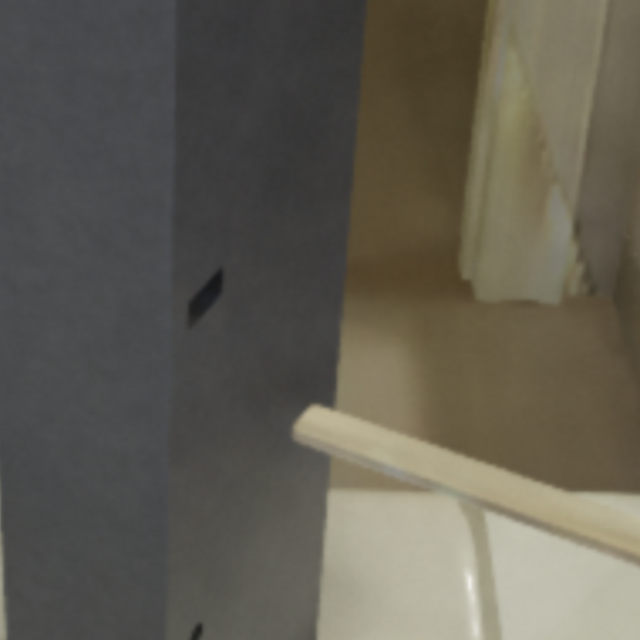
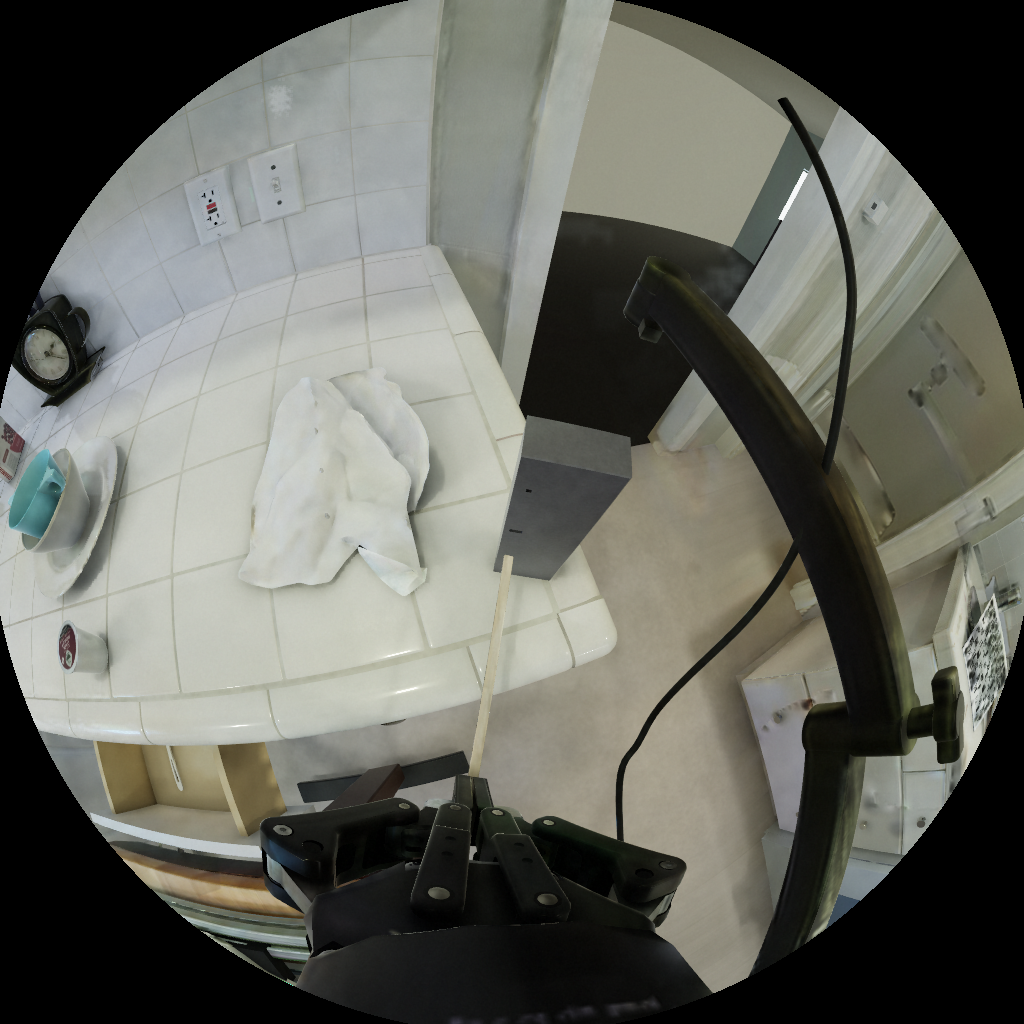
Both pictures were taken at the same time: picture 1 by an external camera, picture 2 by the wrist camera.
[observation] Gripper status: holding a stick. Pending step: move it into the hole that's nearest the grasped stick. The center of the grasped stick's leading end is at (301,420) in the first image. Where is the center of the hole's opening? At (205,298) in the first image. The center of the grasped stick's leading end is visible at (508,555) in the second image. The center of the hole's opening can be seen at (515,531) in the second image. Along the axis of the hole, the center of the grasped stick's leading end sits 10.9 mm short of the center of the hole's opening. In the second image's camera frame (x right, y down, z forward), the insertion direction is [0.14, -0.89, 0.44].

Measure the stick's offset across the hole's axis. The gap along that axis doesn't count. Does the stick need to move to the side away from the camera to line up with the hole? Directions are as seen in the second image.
No

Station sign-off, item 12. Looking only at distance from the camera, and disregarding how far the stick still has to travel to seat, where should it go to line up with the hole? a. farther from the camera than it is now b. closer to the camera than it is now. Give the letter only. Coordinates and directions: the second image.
b

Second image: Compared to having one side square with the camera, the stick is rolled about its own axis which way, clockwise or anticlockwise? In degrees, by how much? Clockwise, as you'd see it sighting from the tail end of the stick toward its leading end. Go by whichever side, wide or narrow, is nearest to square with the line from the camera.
Can't tell exactly from this view: somewhere between 36° clockwise and 12° anticlockwise. I'd look again from closer, or from another side.

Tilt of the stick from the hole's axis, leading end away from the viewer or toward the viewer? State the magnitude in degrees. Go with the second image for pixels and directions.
Toward, 1°

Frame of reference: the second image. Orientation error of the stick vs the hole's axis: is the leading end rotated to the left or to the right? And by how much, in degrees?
Right, 1°

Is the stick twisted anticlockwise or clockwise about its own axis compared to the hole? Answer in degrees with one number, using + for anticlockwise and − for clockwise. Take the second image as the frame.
-7

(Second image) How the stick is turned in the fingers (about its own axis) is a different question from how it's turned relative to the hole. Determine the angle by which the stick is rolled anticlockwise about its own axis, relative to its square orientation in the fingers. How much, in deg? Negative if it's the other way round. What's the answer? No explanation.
-4
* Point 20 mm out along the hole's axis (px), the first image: (406,367)
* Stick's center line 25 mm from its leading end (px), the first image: (565,522)
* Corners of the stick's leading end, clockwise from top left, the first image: (314,401), (312,413), (288,440), (290,428)
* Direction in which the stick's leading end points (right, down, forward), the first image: [-0.87, -0.25, 0.41]
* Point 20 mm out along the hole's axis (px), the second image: (510,567)
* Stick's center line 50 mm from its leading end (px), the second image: (493,648)
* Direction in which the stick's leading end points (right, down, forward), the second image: [0.15, -0.89, 0.43]
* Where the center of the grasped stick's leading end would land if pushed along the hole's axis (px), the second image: (511,537)
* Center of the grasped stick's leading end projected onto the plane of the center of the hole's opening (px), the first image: (197,382)
